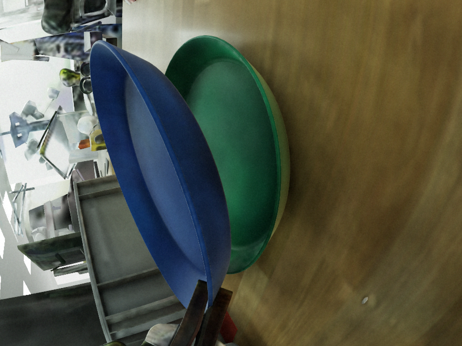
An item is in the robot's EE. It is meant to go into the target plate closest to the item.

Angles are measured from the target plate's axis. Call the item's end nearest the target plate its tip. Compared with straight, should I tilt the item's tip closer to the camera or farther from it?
Farther from the camera.
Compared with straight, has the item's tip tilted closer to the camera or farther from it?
Closer to the camera.
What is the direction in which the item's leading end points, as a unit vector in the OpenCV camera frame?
[0.89, -0.38, 0.25]
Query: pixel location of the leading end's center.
(167, 174)
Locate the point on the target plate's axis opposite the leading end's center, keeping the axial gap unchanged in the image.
(157, 162)
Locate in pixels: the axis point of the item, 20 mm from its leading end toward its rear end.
(140, 184)
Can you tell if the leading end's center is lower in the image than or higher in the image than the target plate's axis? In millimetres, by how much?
Lower, 8.9 mm
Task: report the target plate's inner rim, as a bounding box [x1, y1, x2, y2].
[157, 38, 276, 271]
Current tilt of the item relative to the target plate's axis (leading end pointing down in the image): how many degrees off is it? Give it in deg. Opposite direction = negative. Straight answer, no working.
-11.7
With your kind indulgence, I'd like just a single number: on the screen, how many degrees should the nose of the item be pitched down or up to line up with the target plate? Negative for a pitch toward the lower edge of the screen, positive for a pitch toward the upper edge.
-11.7°
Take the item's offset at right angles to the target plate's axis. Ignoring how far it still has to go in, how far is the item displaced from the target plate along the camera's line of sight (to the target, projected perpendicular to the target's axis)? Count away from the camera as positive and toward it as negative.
-19.5 mm
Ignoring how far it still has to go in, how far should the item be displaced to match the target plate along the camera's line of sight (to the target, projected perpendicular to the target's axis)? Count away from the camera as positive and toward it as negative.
+19.5 mm
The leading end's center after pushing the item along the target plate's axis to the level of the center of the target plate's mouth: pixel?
(209, 167)
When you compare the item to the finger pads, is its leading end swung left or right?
Right
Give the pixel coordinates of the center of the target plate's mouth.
(196, 157)
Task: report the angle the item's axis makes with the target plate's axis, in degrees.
11.9 degrees
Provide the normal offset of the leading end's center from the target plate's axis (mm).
21.4 mm
